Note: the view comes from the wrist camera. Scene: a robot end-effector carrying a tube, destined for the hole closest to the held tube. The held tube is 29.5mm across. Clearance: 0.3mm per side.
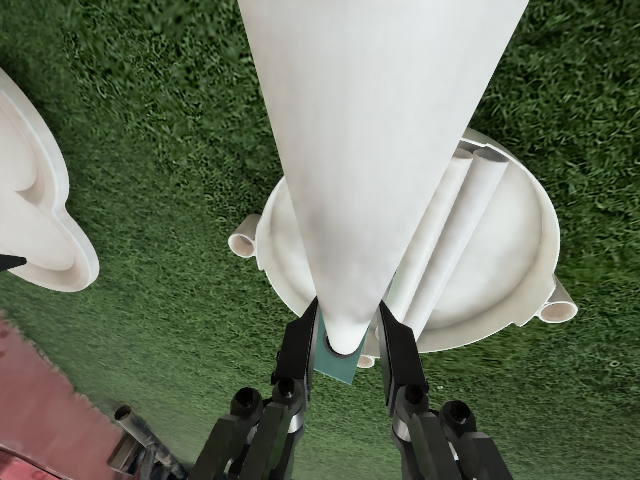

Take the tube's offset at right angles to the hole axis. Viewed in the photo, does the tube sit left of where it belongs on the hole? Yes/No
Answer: No
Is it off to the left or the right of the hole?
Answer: right
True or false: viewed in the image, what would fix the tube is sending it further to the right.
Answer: False
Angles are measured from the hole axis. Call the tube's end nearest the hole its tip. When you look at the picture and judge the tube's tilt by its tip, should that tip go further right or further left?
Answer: The tip should go further left.
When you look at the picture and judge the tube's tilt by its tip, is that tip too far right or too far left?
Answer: The tip is too far right.
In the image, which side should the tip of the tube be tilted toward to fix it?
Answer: Left
